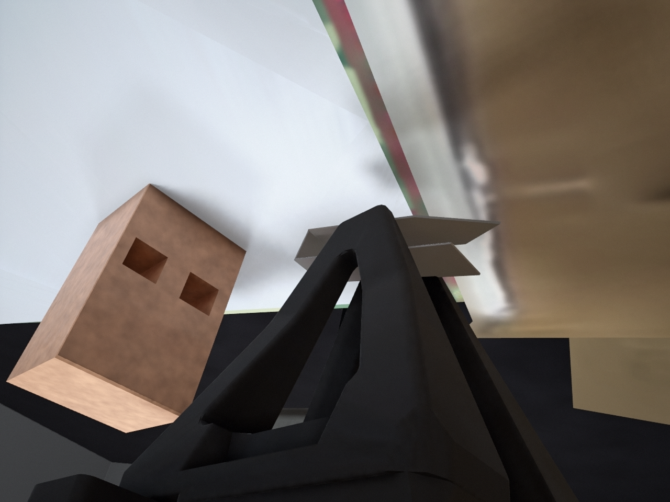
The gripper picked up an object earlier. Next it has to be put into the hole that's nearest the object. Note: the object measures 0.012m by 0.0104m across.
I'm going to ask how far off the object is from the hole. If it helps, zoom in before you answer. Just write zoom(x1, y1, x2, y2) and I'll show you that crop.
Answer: zoom(70, 150, 330, 410)
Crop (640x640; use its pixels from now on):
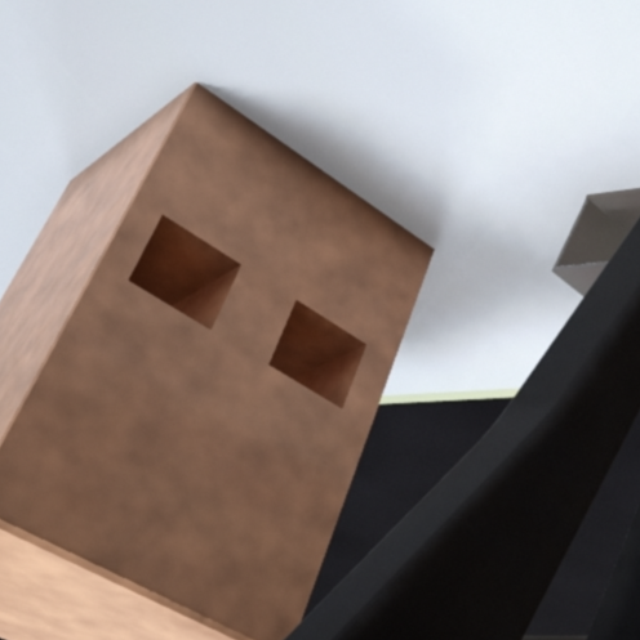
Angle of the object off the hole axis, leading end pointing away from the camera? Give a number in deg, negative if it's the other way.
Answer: 10
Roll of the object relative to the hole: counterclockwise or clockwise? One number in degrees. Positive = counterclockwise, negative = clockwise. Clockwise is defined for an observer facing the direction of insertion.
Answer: 0
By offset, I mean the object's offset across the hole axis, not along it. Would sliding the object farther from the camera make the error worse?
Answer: No
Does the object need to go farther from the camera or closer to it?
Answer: Farther from the camera, by 4.5 mm.
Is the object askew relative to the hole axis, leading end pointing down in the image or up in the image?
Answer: up
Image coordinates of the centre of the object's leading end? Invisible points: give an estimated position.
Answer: (604, 261)
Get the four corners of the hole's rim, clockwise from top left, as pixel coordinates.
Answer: (296, 299), (366, 344), (342, 409), (268, 364)
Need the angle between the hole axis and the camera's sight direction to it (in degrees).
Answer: 36°
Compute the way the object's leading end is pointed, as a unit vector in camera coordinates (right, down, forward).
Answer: [-0.67, 0.06, 0.74]
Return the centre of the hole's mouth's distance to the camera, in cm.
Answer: 20.4 cm
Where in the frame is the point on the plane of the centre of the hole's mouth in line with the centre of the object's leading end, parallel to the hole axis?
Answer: (309, 393)
